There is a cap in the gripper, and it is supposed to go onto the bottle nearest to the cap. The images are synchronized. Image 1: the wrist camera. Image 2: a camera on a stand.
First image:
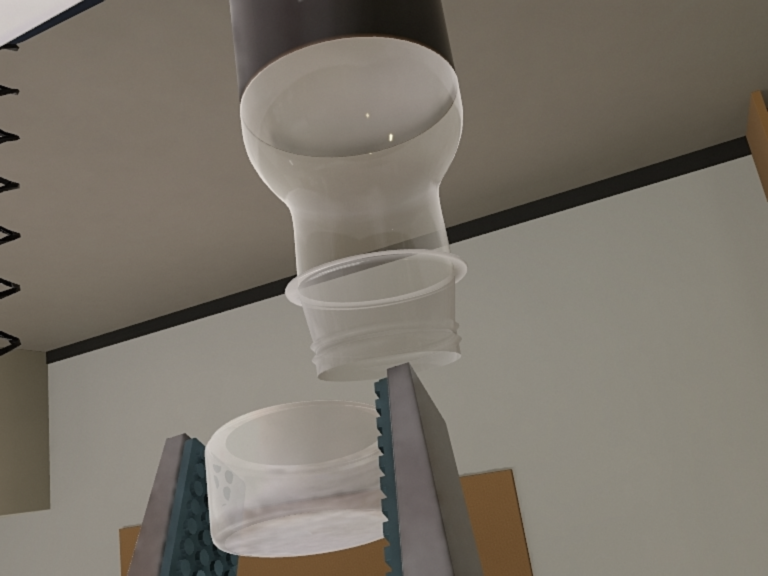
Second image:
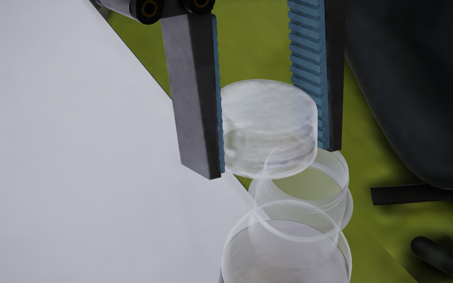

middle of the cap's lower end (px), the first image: (306, 438)
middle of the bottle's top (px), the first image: (387, 353)
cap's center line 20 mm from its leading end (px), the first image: (313, 534)
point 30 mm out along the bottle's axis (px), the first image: (409, 493)
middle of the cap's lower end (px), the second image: (260, 150)
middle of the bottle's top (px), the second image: (306, 173)
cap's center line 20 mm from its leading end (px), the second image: (264, 104)
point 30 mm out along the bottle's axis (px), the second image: (318, 121)
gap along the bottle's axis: 15.5 mm
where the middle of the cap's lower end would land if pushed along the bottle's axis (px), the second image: (255, 176)
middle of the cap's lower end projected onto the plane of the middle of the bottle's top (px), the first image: (297, 367)

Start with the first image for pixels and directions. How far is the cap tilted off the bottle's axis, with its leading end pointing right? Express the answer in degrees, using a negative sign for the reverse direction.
1.0

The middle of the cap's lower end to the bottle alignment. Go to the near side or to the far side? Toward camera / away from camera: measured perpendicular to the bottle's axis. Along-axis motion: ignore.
near side

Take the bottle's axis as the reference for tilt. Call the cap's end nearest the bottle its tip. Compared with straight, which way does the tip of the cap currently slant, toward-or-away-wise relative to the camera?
Away from the camera

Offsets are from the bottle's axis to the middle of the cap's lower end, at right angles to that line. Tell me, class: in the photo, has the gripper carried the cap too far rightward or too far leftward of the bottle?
It has carried it too far leftward.

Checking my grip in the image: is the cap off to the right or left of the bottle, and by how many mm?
Left, 20.2 mm

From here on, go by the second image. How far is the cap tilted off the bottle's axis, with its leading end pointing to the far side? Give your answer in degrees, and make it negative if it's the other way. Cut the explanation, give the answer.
-15.6

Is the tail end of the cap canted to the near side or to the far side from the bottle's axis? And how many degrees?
far side, 15.6 degrees

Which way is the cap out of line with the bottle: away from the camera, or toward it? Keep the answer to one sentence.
It is out of line toward the camera.

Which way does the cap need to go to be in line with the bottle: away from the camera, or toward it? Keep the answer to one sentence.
It needs to go away from the camera.

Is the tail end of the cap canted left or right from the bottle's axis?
left
